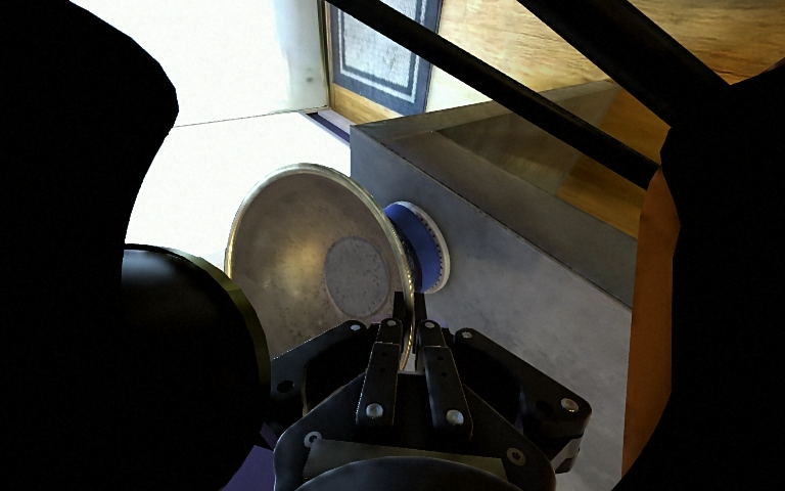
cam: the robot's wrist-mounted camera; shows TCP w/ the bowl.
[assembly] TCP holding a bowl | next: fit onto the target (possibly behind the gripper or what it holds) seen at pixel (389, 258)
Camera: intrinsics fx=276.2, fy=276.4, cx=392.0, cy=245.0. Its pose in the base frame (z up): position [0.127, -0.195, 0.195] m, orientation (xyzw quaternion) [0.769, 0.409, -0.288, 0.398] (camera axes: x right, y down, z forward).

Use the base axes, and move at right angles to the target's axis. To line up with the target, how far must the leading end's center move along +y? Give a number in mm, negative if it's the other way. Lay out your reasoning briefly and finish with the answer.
Move toward the bottom of the picture ≈ 0.6 mm, along [1.00, -0.10, 0.00]
Move to the far side ≈ -20.0 mm, along [-0.10, -1.00, 0.00]
y: 0.6 × -0.1 + -20.0 × -1.0 = 19.9 mm
So: 19.9
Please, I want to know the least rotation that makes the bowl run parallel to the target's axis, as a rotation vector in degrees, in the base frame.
[31, 5, 0]
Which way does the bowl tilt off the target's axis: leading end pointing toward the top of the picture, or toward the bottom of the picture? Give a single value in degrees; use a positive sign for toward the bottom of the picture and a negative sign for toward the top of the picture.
7
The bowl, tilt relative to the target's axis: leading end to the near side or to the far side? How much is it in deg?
31° to the far side
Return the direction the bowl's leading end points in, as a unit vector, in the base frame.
[0.08, -0.52, -0.85]
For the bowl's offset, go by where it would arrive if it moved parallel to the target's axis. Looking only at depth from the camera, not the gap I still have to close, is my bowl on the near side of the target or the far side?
It's on the far side.
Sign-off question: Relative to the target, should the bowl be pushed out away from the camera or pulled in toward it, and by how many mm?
In toward the camera, 20.0 mm
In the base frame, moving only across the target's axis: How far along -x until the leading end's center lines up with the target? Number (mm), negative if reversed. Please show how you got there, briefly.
Move toward the bottom of the picture ≈ 0.6 mm, along [1.00, -0.10, 0.00]
Move to the far side ≈ -20.0 mm, along [-0.10, -1.00, 0.00]
x: 0.6 × 1.0 + -20.0 × -0.1 = 2.6 mm
So: -2.6
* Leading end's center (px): [354, 275]
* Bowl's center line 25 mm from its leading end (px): [338, 279]
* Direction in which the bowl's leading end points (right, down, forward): [0.49, -0.08, 0.87]
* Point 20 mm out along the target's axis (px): [374, 266]
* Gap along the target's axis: 34.9 mm
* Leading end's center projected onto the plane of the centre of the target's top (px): [381, 261]
